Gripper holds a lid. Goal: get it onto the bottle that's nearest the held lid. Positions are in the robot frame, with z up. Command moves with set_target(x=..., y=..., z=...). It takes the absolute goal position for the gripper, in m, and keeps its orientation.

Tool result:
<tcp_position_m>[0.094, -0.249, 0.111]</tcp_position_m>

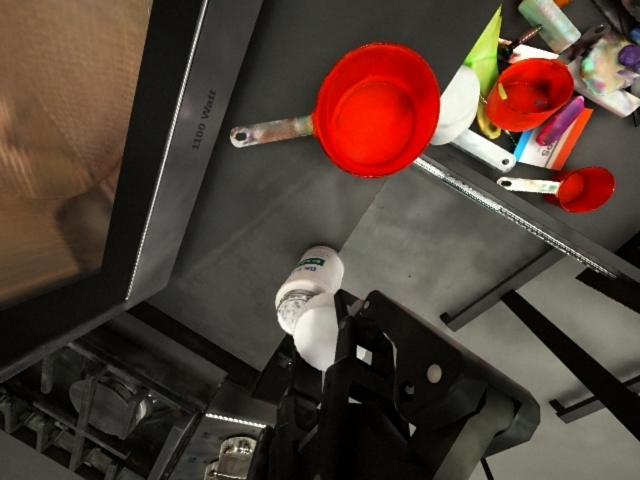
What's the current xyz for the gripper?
[0.094, -0.249, 0.111]
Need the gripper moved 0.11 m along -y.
set_target(x=0.094, y=-0.359, z=0.111)
